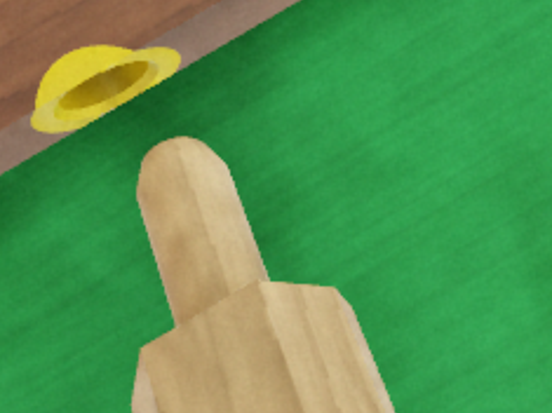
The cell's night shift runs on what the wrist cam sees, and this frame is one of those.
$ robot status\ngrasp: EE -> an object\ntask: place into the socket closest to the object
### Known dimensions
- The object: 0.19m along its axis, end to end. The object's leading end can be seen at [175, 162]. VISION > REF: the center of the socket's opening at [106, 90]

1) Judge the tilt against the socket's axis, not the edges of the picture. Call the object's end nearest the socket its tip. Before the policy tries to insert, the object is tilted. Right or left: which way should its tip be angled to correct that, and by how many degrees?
Left, 5 degrees

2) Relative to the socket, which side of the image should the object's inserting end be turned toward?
Left

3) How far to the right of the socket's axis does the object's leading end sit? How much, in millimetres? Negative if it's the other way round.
2.7

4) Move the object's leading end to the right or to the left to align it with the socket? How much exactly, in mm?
left, 2.7 mm

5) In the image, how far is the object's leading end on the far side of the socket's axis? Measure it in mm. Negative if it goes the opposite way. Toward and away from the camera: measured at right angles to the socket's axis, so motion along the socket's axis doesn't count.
-0.2

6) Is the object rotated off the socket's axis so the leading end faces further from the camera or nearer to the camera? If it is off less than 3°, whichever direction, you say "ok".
further

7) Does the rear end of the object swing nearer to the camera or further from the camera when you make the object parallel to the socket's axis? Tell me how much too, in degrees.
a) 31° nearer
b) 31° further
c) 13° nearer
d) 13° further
b
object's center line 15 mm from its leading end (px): [218, 288]
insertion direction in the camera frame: [-0.43, -0.87, 0.24]
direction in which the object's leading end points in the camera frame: [-0.26, -0.66, 0.71]
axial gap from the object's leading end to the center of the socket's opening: 8.6 mm
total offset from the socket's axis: 2.7 mm
